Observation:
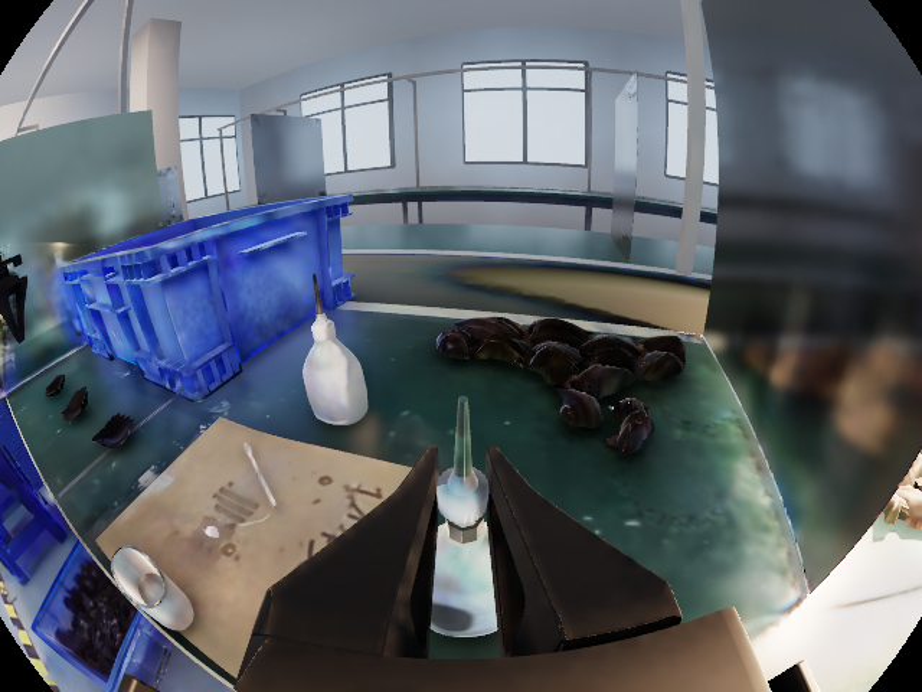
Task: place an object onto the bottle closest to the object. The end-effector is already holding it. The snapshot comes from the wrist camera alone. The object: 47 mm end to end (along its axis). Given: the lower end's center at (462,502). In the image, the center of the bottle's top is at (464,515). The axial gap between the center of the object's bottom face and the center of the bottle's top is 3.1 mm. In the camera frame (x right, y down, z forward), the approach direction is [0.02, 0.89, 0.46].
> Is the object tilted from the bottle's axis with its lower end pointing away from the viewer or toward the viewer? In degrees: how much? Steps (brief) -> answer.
Lower end at (462,502)
30 mm back along its center line: (462,444)
If it were straight, that would be at (460,432)
The difference has a component of 11.8 px toward the viewer
At about 2.51 px/mm, that's 11.8 / 2.51 = 4.7 mm
Its top leans asin(4.7 / 30) = 9° that way, so its lower end points away from the viewer
Answer: 9° away
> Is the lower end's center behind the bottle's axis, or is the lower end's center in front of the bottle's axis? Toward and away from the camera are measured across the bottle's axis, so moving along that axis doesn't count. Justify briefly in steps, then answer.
Lower end at (462,502), bottle at (464,515)
Gap along the axis ≈ 3.1 mm
Pushed straight on, it lands at (462,508)
Its miss has a component of 7.7 px away from the viewer
Scale that way ≈ 2.41 px/mm
Offset = 7.7 / 2.41 = 3.2 mm
Answer: Behind
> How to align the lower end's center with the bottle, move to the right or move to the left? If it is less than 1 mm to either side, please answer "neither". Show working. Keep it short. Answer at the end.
Lower end at (462,502), bottle at (464,515)
Gap along the axis ≈ 3.1 mm
Pushed straight on, it lands at (462,508)
Its miss has a component of 1.3 px to the left
Scale that way ≈ 3.12 px/mm
Offset = 1.3 / 3.12 = 0.4 mm
Answer: neither
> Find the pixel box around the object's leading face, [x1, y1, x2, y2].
[436, 481, 488, 524]
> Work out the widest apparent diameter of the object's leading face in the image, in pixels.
51
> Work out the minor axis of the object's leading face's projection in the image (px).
43
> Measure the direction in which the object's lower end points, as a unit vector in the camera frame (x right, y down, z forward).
[0.00, 0.81, 0.59]
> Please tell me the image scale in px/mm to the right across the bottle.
3.2
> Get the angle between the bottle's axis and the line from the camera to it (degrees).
36
